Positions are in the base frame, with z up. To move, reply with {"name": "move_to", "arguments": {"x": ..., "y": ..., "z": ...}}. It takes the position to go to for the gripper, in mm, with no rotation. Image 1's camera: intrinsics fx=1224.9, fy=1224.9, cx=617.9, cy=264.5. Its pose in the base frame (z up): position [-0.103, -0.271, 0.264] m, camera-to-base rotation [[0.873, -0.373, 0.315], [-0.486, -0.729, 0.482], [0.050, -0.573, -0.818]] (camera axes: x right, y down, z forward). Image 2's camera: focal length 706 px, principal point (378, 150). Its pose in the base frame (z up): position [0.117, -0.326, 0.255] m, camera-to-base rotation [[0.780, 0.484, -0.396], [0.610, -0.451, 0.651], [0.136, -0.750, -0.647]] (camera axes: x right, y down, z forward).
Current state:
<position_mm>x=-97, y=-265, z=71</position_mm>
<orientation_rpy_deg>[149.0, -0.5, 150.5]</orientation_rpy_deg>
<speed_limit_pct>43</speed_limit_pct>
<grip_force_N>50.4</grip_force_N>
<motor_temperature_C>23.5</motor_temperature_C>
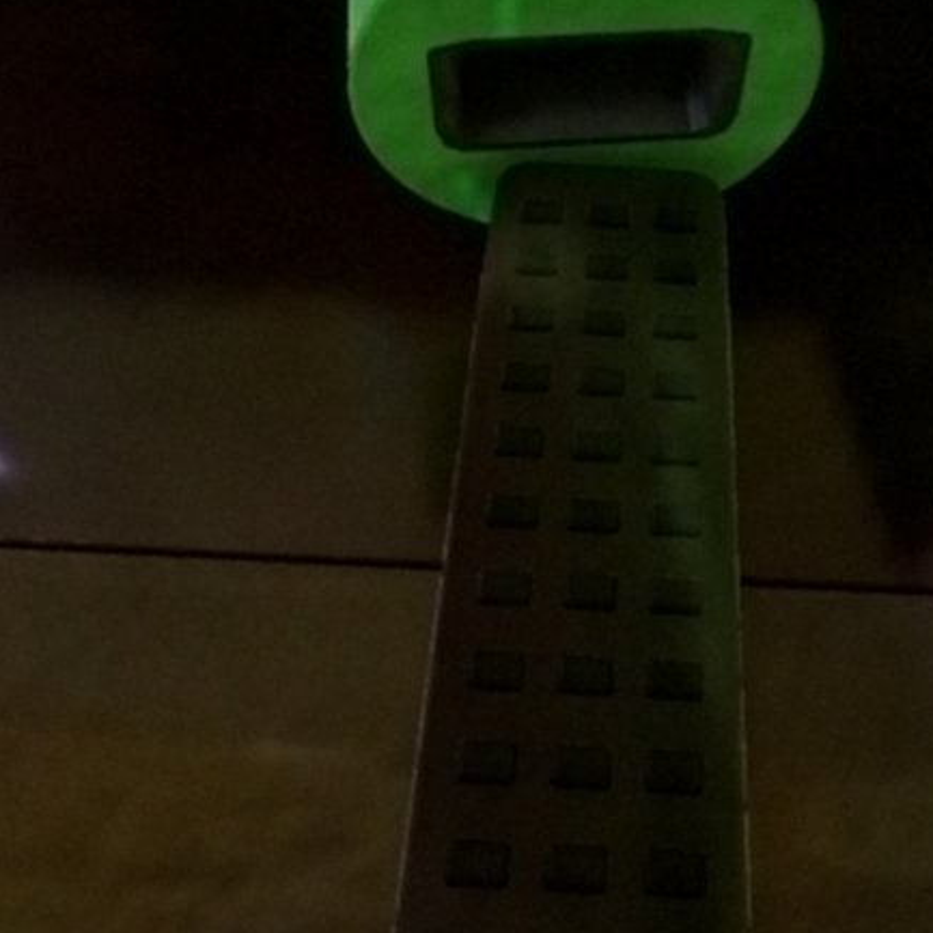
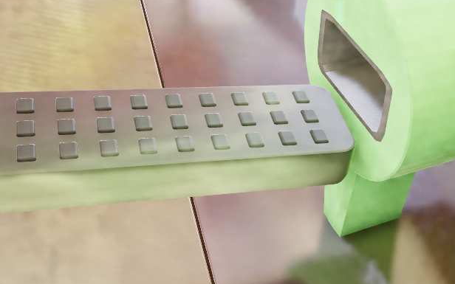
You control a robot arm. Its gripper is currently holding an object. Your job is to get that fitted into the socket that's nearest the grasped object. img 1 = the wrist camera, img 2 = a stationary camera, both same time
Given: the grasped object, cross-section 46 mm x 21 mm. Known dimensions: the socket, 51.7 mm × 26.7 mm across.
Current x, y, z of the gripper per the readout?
x=-97, y=-265, z=71
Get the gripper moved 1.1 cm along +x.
{"name": "move_to", "arguments": {"x": -86, "y": -265, "z": 71}}
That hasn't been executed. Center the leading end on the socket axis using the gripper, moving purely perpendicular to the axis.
{"name": "move_to", "arguments": {"x": -101, "y": -263, "z": 97}}
